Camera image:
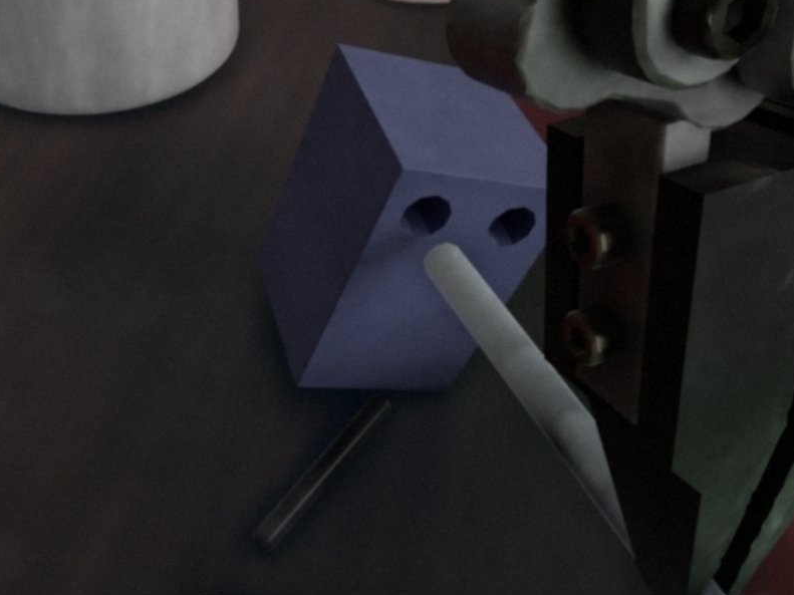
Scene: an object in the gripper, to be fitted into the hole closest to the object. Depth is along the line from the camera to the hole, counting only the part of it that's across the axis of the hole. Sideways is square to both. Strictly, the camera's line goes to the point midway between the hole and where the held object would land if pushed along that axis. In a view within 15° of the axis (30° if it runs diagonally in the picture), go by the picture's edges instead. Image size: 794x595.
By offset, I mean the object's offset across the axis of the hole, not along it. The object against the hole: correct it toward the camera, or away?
toward the camera

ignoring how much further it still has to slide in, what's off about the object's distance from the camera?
it's too far

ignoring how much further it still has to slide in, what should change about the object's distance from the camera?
make it closer

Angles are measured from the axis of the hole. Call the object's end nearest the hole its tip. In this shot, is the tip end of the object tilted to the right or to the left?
It's tilted to the left.

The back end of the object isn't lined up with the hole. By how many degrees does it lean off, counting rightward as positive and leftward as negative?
+8°

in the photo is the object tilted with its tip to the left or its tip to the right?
left

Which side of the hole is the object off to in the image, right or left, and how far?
Left, 1 mm

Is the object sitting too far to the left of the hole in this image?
Yes

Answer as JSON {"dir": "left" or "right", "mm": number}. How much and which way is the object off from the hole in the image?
{"dir": "left", "mm": 1}
